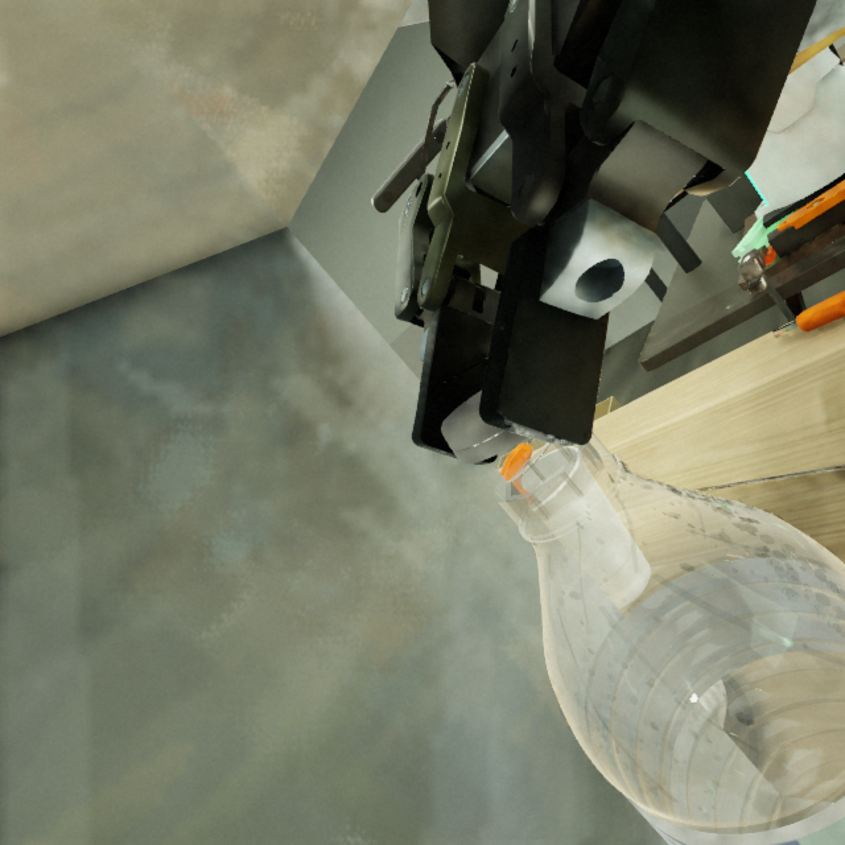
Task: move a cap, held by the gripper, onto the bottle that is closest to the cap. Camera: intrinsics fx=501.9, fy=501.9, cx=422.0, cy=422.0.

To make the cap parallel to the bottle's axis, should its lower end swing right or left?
right

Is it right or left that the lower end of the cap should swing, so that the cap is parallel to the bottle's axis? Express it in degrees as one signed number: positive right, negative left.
7

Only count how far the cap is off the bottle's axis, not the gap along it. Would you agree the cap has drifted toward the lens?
No

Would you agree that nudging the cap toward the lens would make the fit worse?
No
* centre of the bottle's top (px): [543, 466]
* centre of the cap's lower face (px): [510, 430]
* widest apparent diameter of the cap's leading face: 121 px
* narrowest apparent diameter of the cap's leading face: 27 px
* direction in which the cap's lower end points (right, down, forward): [0.55, 0.83, 0.12]
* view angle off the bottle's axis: 72 deg
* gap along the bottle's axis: 8.2 mm
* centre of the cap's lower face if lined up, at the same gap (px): [518, 436]
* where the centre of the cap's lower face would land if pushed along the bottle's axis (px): [533, 457]
